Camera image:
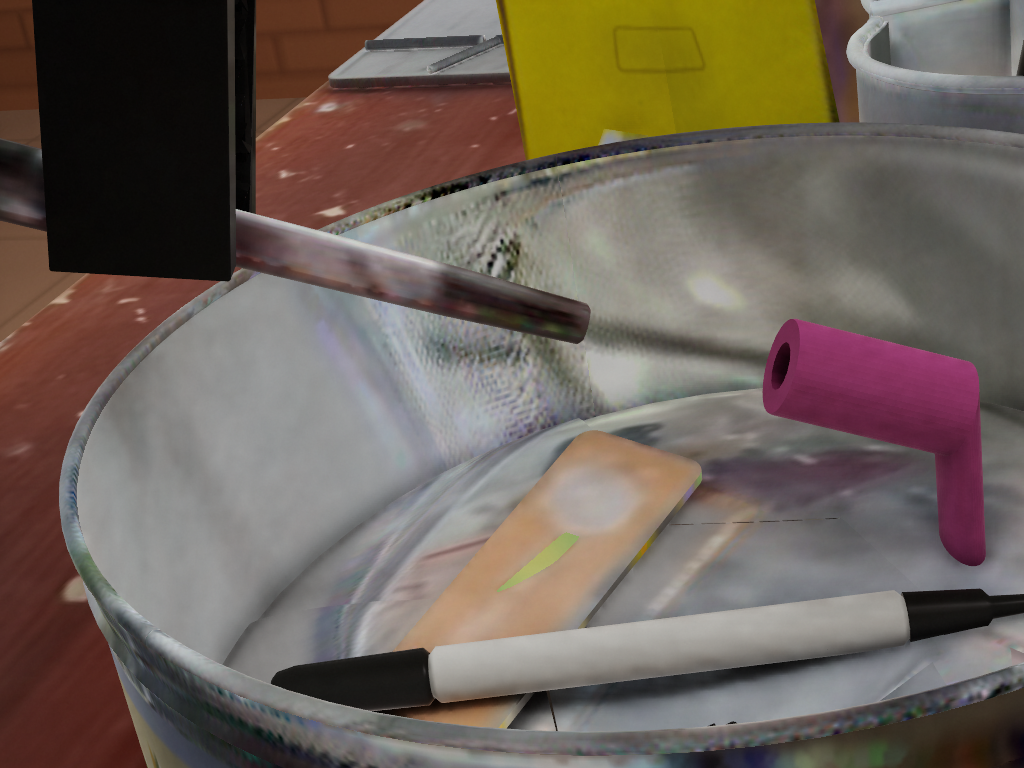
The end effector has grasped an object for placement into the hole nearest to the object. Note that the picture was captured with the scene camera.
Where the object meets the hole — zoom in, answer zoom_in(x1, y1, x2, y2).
zoom_in(280, 10, 850, 580)
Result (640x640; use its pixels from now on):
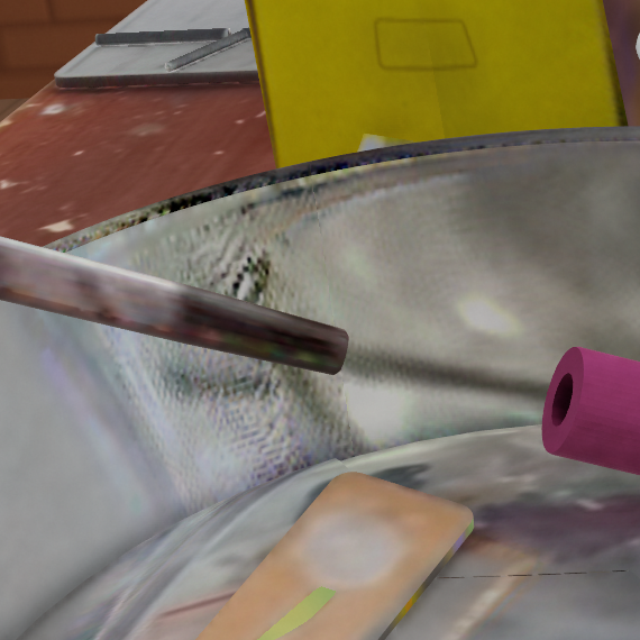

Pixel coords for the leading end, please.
(343, 353)

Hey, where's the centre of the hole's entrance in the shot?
(562, 399)

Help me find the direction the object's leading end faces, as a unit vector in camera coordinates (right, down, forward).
[0.97, 0.23, 0.11]

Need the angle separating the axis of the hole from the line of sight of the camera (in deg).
72

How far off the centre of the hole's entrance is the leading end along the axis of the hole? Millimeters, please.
34.4 mm

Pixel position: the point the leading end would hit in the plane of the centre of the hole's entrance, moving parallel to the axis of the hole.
(556, 404)

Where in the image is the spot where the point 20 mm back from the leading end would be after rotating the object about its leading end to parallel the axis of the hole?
(216, 322)

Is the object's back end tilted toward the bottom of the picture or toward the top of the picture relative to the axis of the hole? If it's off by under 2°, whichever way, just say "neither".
neither

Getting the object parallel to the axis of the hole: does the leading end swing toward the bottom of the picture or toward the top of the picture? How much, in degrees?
0°

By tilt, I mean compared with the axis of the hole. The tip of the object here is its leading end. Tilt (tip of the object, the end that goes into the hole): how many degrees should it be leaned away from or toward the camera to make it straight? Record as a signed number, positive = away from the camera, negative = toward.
3°

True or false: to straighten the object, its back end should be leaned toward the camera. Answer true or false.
true

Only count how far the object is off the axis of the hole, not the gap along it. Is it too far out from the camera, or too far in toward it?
Too far out from the camera, 2.4 mm.

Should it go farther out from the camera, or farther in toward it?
Farther in toward the camera, 2.4 mm.
